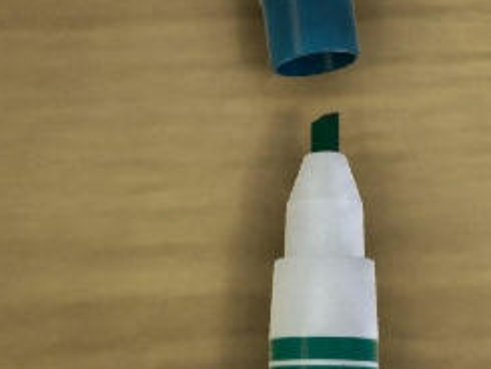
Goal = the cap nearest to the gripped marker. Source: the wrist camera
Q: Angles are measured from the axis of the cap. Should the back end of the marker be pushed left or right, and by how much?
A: Right, 8°
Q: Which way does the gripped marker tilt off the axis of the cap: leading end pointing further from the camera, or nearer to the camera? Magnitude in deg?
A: 4° further
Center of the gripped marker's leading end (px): (327, 111)
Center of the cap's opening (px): (315, 64)
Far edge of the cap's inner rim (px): (317, 74)
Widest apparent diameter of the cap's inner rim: 81 px
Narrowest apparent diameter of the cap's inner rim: 21 px
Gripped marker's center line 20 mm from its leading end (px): (326, 235)
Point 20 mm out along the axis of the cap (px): (332, 185)
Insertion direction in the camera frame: [-0.13, -0.99, 0.01]
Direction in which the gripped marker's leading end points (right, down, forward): [0.02, -1.00, 0.06]
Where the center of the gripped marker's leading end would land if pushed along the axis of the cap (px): (320, 58)
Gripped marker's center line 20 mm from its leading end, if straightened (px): (344, 234)
